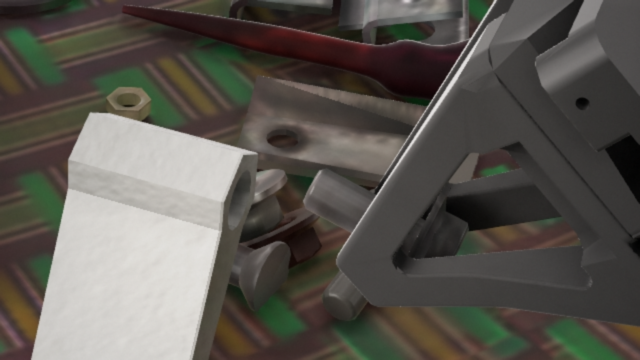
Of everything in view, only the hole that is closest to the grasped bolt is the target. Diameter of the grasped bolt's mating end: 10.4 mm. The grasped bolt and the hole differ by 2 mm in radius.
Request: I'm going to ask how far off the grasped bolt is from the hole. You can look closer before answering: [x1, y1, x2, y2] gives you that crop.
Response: [170, 0, 530, 360]
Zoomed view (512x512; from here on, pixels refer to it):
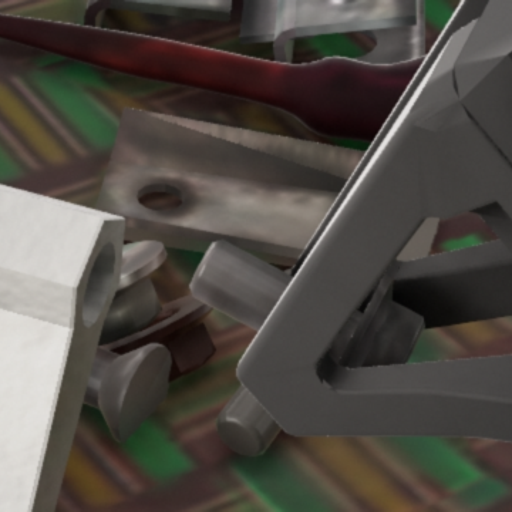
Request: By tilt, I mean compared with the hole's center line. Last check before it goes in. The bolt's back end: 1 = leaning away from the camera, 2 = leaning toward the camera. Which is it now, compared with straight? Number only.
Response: 1
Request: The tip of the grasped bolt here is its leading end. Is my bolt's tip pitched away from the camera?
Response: No.
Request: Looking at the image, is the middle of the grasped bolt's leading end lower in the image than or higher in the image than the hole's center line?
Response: higher
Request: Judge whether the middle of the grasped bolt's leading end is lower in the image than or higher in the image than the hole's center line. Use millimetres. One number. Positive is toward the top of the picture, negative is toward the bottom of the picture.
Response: 7
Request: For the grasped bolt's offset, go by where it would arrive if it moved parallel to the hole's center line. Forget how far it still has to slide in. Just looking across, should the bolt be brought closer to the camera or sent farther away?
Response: closer
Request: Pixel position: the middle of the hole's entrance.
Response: (99, 284)
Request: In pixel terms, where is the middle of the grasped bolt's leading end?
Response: (201, 264)
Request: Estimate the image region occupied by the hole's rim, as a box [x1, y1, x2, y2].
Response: [82, 241, 115, 328]
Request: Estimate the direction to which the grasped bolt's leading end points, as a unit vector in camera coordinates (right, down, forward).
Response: [-0.88, -0.47, 0.07]
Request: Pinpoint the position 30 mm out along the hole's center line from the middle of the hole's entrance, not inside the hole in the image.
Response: (276, 333)
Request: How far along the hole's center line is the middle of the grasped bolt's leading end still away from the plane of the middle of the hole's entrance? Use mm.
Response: 15 mm
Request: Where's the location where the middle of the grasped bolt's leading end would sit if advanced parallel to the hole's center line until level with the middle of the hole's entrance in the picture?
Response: (113, 241)
